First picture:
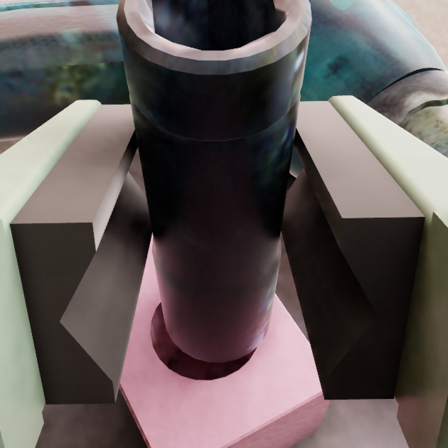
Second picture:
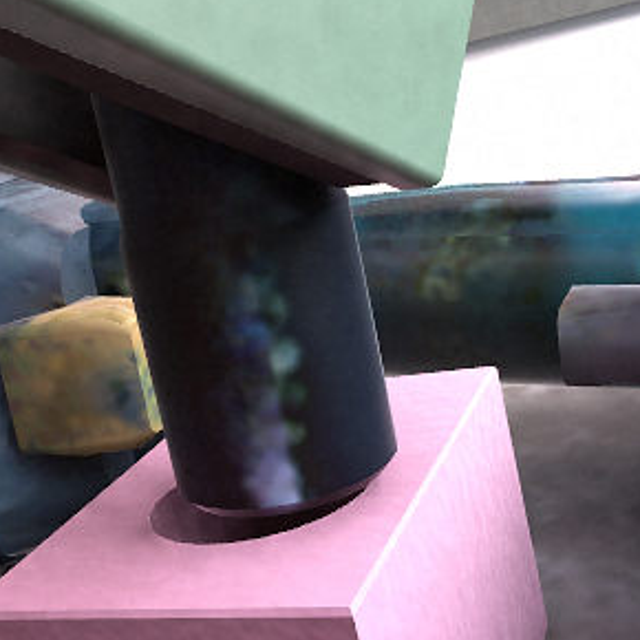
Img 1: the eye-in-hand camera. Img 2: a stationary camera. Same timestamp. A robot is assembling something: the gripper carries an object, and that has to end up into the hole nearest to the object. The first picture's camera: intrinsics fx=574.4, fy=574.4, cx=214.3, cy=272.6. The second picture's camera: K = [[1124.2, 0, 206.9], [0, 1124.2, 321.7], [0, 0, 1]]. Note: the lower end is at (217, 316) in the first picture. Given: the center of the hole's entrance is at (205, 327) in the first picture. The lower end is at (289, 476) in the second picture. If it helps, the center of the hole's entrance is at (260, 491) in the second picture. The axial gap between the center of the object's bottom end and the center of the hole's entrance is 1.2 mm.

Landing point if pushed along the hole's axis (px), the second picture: (291, 487)
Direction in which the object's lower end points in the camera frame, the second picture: [0.22, 0.96, 0.19]
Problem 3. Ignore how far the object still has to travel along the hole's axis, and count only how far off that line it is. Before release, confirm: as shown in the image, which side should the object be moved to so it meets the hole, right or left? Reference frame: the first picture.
Left
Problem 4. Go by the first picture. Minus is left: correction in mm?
-2.8 mm
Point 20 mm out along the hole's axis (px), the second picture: (215, 312)
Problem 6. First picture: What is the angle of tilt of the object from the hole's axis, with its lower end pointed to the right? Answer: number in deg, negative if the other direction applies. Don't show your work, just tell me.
-1
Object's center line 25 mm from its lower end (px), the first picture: (216, 252)
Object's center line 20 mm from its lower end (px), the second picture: (249, 293)
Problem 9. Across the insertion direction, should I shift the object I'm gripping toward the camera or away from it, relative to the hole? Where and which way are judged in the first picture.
I should shift it toward the camera.
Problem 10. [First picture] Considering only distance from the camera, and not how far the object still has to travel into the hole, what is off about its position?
It is too far from the camera
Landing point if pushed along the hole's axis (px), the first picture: (217, 318)
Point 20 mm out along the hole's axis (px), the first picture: (202, 282)
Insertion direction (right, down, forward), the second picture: [0.24, 0.95, 0.20]
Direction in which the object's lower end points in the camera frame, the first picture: [0.01, 0.54, 0.84]
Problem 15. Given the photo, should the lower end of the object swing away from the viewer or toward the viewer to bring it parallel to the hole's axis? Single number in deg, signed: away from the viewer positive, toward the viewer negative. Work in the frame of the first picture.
+1
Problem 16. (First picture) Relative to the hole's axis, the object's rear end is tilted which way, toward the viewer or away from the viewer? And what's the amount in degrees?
1 degree away
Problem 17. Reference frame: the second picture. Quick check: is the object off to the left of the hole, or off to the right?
It's off to the right.
